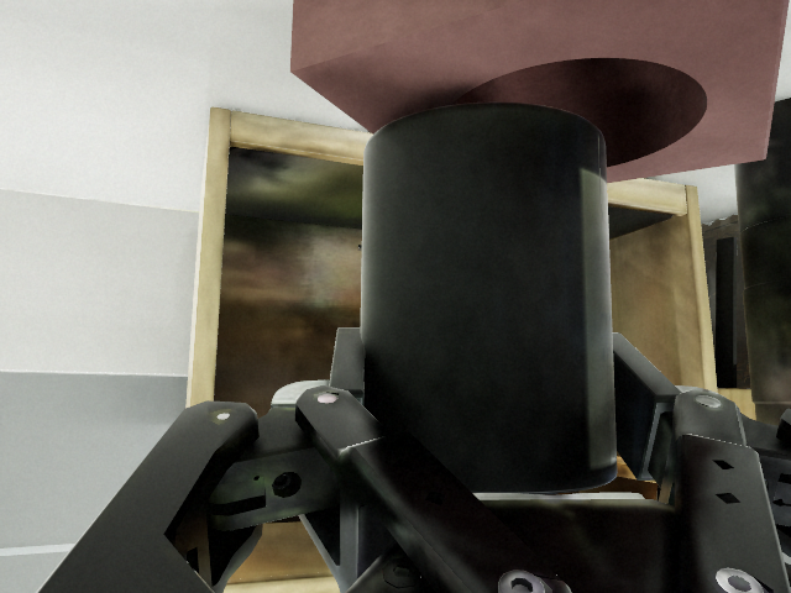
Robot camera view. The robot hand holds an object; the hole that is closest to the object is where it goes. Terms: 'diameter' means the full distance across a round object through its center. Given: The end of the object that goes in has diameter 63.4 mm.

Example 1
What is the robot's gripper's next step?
Tilt the object's tail end 4 degrees nearer to the camera, pivoting on its leading end. Move the object 21.6 mm to the right and 2.0 mm nearer to the camera. Then push it straight in.
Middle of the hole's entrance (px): (565, 128)
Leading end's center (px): (481, 146)
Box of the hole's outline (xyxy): [439, 58, 707, 174]
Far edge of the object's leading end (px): (488, 179)
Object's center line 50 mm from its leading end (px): (482, 334)
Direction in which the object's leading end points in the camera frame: [0.01, -1.00, 0.09]
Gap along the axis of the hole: 2.5 mm
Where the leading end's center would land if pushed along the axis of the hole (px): (481, 138)
